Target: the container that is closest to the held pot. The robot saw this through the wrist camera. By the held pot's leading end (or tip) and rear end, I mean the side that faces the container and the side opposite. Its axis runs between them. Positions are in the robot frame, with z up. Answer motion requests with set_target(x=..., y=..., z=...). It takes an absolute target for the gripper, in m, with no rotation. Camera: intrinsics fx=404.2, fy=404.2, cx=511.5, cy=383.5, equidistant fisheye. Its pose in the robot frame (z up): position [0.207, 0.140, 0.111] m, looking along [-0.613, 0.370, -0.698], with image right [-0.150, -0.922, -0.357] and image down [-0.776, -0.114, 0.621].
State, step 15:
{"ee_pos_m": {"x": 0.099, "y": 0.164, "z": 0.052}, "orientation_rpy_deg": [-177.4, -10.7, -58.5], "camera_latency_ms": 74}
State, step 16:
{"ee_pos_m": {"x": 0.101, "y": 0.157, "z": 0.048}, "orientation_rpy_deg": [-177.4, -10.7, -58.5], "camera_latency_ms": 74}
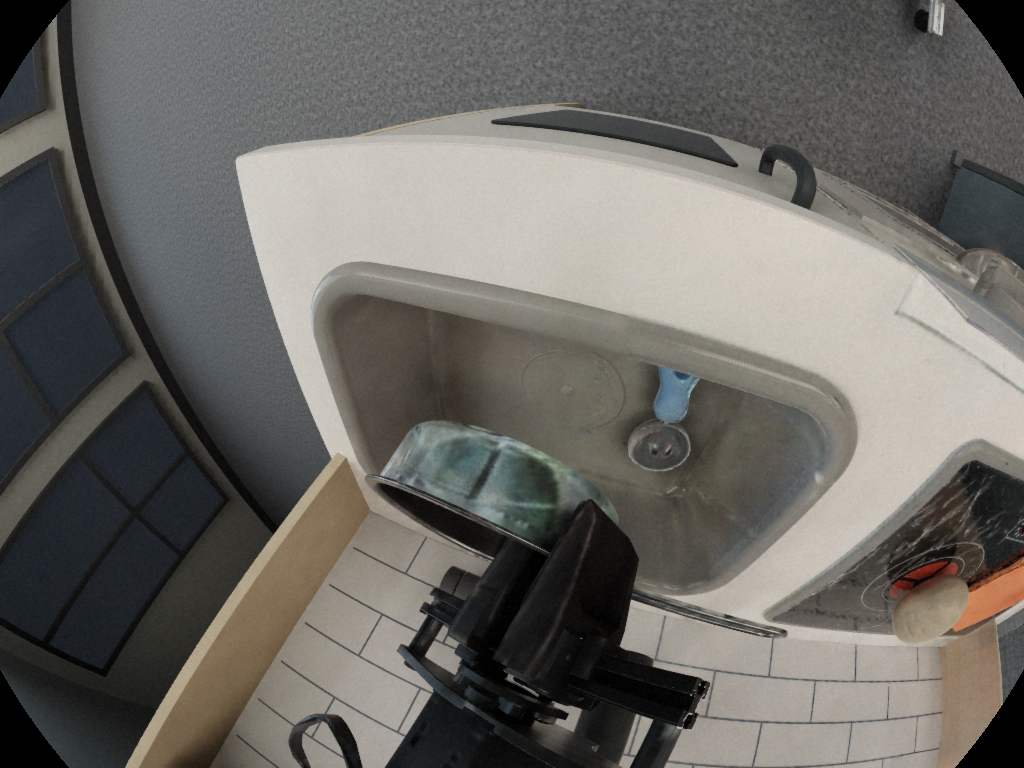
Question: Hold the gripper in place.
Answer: set_target(x=0.101, y=0.157, z=0.048)
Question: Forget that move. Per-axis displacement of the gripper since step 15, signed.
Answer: {"x": 0.002, "y": -0.007, "z": -0.004}
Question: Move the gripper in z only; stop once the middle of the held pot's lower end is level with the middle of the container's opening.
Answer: set_target(x=0.101, y=0.157, z=0.028)
